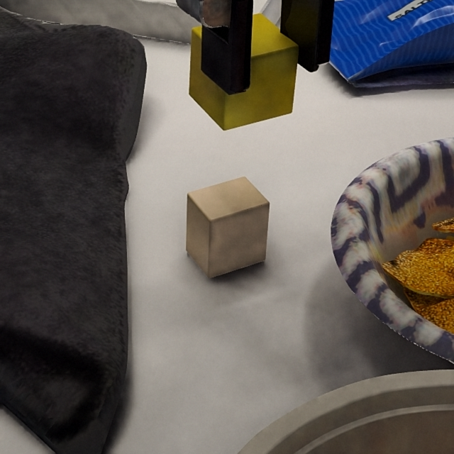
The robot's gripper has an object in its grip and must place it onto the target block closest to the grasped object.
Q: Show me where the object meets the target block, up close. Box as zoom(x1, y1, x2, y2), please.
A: zoom(100, 30, 340, 270)
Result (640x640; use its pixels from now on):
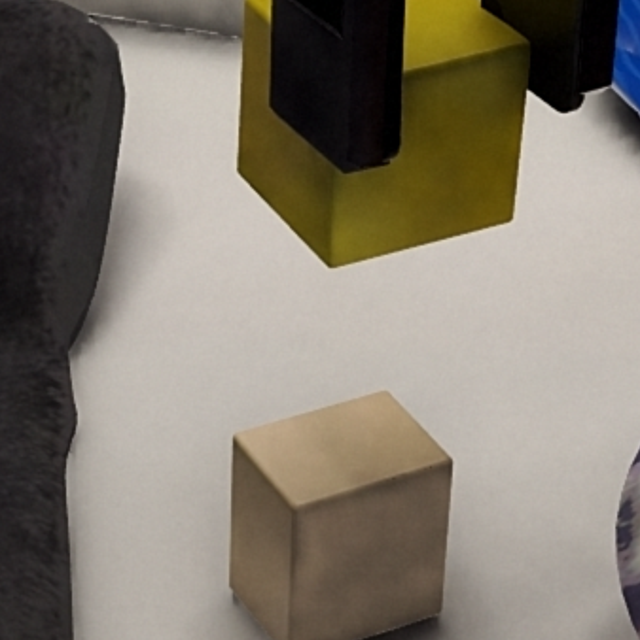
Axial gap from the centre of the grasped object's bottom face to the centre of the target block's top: 42.8 mm
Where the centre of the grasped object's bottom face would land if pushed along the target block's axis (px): (368, 446)
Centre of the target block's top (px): (342, 445)
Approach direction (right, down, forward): [-0.01, 0.81, 0.59]
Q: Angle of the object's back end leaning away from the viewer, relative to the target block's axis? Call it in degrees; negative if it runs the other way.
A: -1
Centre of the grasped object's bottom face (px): (373, 198)
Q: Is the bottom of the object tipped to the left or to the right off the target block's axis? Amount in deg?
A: Left, 1 deg
